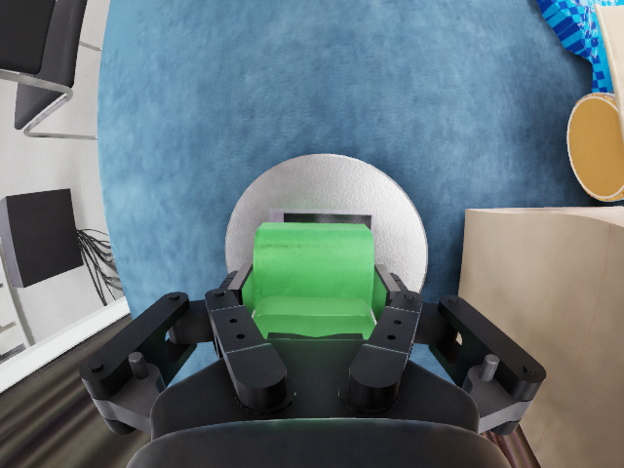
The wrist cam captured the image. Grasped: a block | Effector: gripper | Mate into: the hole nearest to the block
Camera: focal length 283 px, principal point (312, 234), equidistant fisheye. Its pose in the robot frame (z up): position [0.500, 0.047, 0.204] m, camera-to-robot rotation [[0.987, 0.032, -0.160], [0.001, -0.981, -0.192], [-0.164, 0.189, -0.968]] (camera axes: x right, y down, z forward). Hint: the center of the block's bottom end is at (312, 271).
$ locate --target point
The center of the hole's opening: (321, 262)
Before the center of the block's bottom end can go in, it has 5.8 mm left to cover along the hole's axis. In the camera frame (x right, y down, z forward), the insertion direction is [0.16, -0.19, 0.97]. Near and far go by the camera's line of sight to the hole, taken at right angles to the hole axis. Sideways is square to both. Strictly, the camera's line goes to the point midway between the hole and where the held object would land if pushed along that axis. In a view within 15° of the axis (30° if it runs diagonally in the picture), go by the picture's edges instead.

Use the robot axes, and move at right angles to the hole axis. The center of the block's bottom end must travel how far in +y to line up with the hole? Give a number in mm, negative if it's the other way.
4.4
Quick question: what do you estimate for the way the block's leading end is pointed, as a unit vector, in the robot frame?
[-0.17, 0.02, -0.99]
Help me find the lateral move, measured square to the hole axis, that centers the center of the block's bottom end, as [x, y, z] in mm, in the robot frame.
[5.0, 4.4, 0.0]
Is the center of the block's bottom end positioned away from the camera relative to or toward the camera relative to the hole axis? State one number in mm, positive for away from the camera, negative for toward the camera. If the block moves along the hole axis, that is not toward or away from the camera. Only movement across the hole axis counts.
6.0
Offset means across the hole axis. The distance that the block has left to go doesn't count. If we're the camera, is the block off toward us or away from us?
away from us
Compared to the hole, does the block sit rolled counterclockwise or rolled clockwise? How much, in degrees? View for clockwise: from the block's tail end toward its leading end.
Clockwise, 1°
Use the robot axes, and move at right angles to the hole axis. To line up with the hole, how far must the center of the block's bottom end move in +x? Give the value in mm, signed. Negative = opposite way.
5.0
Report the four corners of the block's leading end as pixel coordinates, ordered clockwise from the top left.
(263, 222), (364, 223), (357, 314), (266, 313)
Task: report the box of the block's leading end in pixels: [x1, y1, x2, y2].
[263, 222, 364, 314]
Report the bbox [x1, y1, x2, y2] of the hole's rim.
[273, 212, 373, 309]
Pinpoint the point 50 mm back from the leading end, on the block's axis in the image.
(313, 307)
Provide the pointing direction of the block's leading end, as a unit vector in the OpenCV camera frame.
[0.00, -0.22, 0.98]
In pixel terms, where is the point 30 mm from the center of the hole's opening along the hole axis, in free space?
(314, 278)
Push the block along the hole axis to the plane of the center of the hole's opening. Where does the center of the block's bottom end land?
(314, 268)
